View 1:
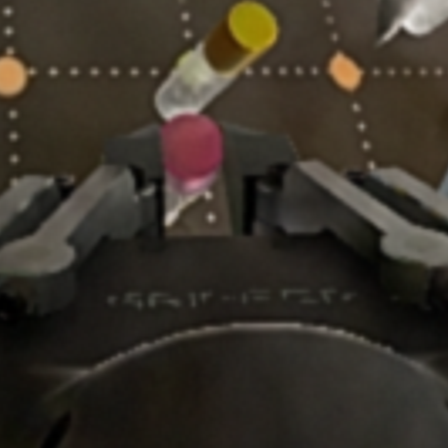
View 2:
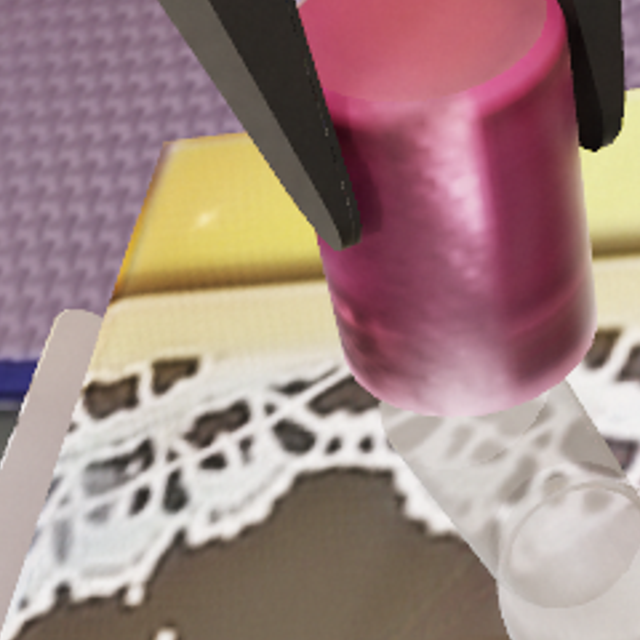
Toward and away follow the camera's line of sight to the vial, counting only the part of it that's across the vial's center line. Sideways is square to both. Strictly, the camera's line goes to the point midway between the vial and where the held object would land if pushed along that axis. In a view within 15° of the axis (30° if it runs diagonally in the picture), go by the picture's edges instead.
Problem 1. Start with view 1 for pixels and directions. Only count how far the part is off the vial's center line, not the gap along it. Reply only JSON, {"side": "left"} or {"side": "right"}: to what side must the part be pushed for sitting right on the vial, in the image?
{"side": "right"}

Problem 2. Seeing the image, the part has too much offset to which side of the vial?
The left

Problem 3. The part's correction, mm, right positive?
2.6 mm

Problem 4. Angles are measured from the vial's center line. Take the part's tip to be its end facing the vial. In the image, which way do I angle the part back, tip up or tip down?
Tip down

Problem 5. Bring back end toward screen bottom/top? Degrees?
Toward screen top, 4.0°

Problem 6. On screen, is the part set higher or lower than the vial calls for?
higher

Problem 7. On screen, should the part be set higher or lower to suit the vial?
lower

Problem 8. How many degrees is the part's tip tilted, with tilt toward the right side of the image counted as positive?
17.7°
